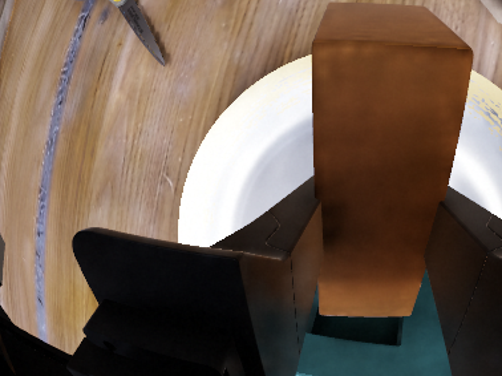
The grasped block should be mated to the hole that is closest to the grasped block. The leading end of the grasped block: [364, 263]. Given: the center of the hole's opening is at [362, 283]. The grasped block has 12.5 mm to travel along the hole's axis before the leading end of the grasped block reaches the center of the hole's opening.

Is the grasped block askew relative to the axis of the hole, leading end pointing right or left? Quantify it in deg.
0 deg

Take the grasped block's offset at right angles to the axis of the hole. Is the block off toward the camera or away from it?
away

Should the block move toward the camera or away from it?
toward

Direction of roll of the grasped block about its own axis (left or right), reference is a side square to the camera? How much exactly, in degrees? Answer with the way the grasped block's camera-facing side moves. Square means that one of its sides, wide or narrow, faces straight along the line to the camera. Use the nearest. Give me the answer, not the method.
Right, 6 deg

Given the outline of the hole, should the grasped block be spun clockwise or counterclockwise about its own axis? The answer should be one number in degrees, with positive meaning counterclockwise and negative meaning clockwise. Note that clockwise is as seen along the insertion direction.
-8

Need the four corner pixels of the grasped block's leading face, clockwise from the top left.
[327, 219], [398, 220], [410, 317], [319, 316]

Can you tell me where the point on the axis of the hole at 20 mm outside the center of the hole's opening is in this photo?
[365, 255]

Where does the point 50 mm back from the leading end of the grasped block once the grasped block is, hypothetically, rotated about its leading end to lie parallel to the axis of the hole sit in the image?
[373, 169]

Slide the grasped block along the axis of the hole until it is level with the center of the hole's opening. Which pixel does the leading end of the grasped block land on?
[362, 280]
